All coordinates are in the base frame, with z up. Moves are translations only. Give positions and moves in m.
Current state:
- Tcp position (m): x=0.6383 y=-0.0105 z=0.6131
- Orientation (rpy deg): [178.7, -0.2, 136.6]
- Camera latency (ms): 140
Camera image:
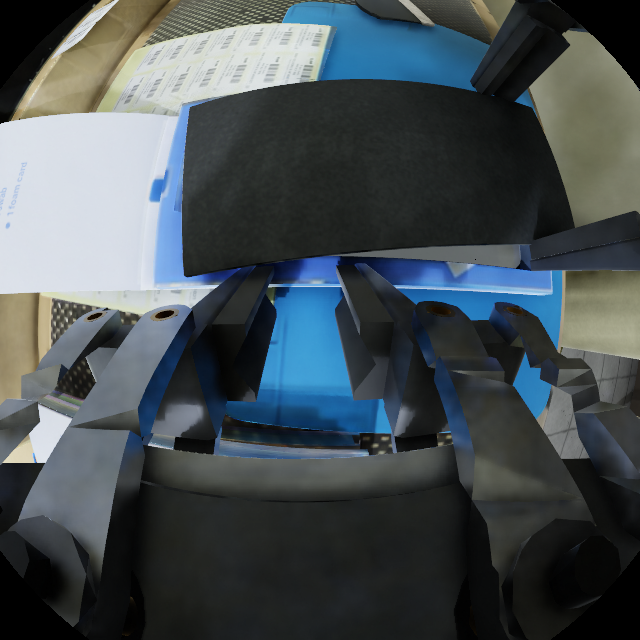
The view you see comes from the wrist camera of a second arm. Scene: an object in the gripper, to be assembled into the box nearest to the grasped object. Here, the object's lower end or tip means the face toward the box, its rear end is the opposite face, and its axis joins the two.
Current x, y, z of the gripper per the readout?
x=0.6383 y=-0.0105 z=0.6131
